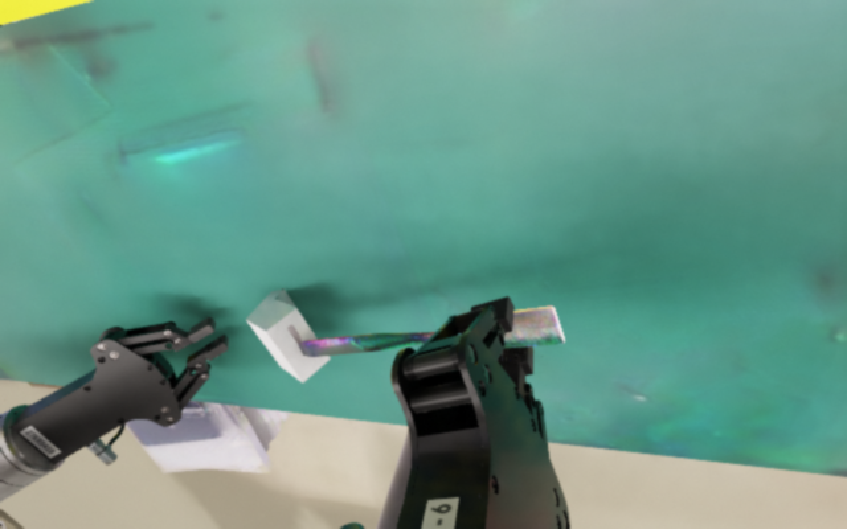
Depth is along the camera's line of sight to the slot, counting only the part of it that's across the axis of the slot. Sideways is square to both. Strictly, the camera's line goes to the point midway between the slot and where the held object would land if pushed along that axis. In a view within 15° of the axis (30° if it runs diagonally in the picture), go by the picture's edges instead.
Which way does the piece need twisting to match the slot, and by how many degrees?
Counterclockwise, 11.5°

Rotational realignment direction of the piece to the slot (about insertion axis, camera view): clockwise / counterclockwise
counterclockwise

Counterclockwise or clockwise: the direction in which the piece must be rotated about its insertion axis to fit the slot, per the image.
counterclockwise

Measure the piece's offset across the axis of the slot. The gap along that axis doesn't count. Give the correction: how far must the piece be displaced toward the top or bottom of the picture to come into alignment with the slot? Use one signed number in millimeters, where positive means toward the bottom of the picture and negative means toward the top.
-6.9 mm

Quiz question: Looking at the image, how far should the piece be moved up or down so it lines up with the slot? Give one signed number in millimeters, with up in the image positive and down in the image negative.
+6.9 mm

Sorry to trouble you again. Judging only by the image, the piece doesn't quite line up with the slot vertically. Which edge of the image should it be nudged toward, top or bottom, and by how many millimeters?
Top, 6.9 mm

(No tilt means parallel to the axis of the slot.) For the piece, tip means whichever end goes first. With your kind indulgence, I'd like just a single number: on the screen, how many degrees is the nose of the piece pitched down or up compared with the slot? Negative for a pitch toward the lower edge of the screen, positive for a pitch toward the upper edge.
-19.5°

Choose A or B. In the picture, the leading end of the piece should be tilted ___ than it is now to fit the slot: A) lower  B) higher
B

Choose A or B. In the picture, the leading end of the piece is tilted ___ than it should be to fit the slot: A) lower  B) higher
A

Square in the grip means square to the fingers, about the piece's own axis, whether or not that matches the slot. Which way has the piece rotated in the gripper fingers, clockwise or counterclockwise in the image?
Clockwise

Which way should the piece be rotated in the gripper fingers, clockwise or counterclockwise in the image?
Counterclockwise

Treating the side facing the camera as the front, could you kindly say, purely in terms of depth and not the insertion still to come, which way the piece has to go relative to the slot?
Toward the front

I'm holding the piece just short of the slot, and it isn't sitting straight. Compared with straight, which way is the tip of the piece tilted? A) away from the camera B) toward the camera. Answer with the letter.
B
